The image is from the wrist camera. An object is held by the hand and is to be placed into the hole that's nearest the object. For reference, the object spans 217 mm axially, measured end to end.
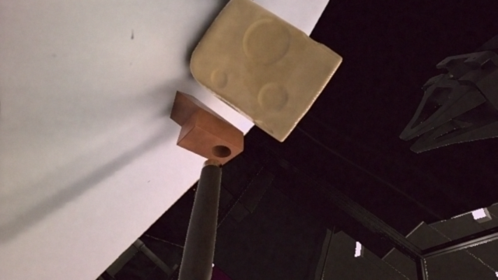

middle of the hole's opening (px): (221, 151)
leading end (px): (212, 165)
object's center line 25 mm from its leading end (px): (210, 185)
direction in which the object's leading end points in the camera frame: [-0.06, -0.59, 0.81]
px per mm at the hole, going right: 1.0
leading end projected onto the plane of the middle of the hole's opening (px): (214, 151)
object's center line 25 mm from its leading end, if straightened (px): (209, 189)
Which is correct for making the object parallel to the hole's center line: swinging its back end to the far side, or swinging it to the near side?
far side
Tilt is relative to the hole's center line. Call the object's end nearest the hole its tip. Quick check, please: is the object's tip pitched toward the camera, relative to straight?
No
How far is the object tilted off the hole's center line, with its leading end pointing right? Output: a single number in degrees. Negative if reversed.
-1.0
